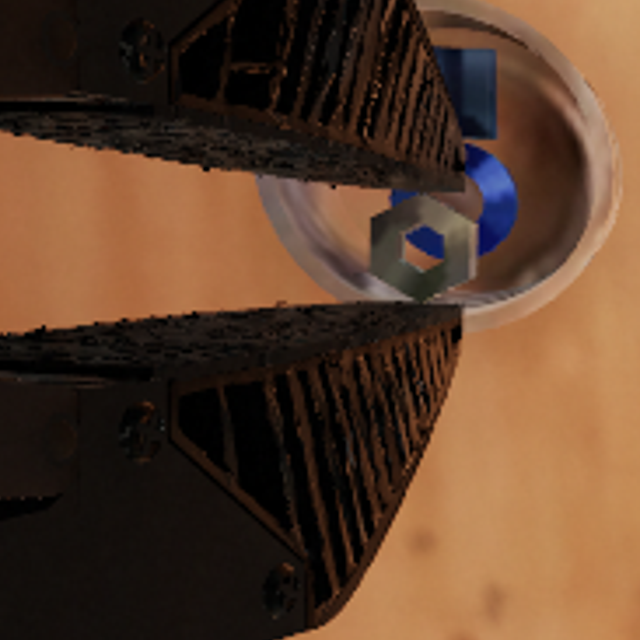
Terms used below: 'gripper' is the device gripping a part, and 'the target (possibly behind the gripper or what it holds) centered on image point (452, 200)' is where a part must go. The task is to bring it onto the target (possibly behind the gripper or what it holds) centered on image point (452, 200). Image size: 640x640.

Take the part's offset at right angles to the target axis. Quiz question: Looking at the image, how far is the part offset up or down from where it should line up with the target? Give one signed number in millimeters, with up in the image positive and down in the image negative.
-6.1 mm
